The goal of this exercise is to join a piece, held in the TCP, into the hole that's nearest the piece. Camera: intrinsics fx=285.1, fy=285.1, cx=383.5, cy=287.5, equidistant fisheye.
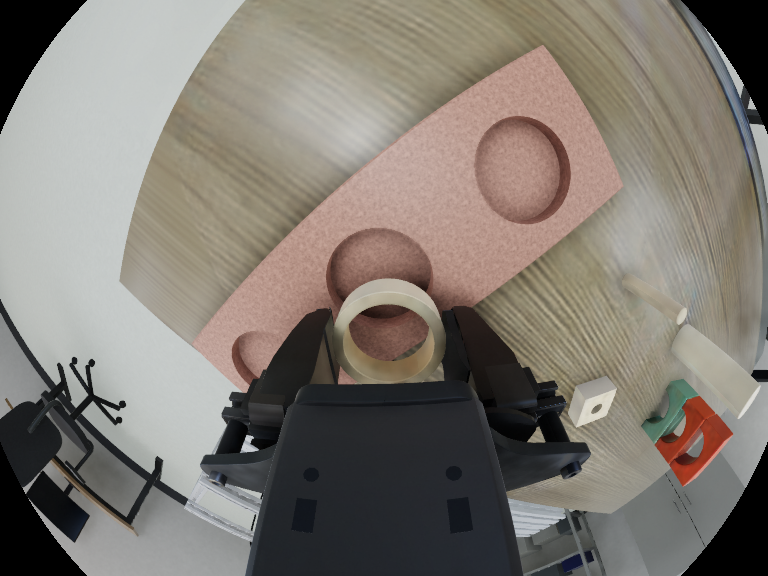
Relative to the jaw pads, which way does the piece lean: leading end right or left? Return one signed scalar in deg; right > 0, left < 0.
0
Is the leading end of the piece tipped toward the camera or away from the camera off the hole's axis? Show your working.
Leading end at (389, 326)
10 mm back along its center line: (389, 339)
If it were straight, that would be at (388, 340)
The difference has a component of 1.3 px toward the camera
At about 2.3 px/mm, that's 1.3 / 2.3 = 0.6 mm
Its rear end leans asin(0.6 / 10) = 3° that way, so its leading end points away from the camera
So: away
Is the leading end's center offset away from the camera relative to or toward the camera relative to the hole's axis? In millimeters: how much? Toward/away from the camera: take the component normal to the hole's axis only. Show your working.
Leading end at (389, 326), hole at (379, 281)
Gap along the axis ≈ 11.7 mm
Pushed straight in, it lands at (389, 313)
Its miss has a component of 31.0 px away from the camera
Scale that way ≈ 2.16 px/mm
Offset = 31.0 / 2.16 = 14.4 mm
So: away, 14.4 mm
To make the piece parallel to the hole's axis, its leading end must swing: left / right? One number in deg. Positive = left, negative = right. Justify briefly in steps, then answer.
Leading end at (389, 326)
10 mm back along its center line: (389, 339)
If it were straight, that would be at (388, 340)
The difference has a component of 0.0 px right
At about 2.75 px/mm, that's 0.0 / 2.75 = 0.0 mm
Its rear end leans asin(0.0 / 10) = 0° that way
So: 0
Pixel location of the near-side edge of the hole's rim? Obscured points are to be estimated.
(382, 227)
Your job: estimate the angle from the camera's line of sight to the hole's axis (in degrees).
22°
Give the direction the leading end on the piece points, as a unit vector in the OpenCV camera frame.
[0.02, -0.33, 0.94]
